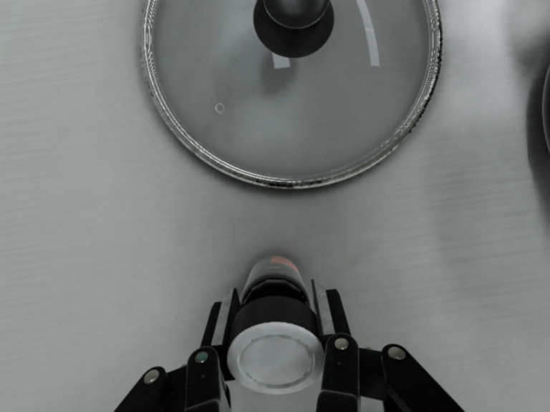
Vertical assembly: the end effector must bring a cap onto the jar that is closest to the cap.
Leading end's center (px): (276, 330)
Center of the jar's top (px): (275, 316)
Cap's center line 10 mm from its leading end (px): (276, 348)
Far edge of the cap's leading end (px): (277, 361)
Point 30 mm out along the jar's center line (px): (276, 341)
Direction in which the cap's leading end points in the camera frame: [0.00, -0.40, 0.92]
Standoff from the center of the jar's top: 14.6 mm
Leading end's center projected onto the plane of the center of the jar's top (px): (275, 319)
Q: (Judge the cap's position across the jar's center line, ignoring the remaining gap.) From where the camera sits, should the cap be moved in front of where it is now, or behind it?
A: in front
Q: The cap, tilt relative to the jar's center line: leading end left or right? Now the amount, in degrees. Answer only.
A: 1 deg right
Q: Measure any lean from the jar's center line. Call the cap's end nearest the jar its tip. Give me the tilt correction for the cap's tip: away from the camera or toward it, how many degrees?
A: Away from the camera, 25°
